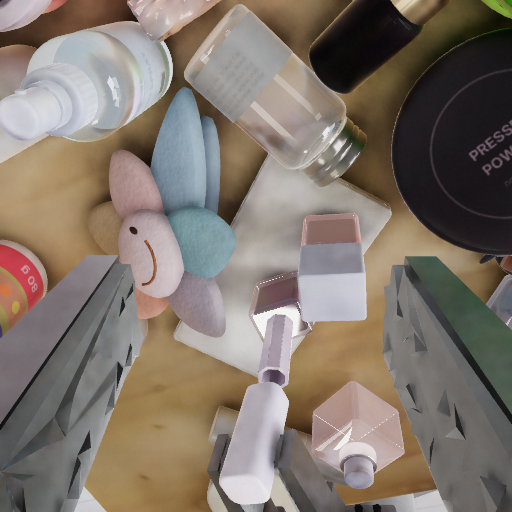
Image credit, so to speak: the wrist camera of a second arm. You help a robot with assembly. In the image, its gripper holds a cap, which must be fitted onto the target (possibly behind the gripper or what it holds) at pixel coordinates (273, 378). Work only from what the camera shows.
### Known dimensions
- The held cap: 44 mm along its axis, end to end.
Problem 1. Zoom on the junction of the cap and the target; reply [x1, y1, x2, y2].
[200, 290, 390, 480]
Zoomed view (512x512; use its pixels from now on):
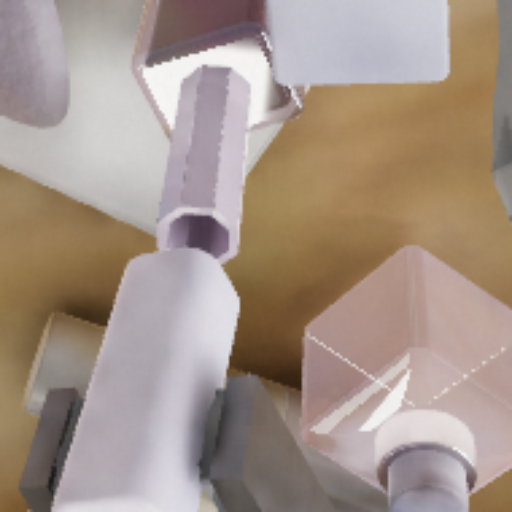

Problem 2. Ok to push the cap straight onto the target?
Not yet. Tilt the cap's tail end 5° to the right and 3° nearer to the camera, pivoting on its leading end. Move the cap 1.3 mm to the right and 4.0 mm further from the camera. Then slide it straight on.

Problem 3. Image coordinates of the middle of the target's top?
(197,238)

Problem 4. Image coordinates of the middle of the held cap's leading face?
(182,286)

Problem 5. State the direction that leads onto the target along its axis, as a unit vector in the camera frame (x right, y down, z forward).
[0.12, -0.48, 0.87]

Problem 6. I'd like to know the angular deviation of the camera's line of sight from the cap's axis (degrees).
48°

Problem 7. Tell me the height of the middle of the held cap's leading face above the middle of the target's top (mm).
15.3 mm

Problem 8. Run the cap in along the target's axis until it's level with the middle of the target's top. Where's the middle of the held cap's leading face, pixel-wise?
(192,219)
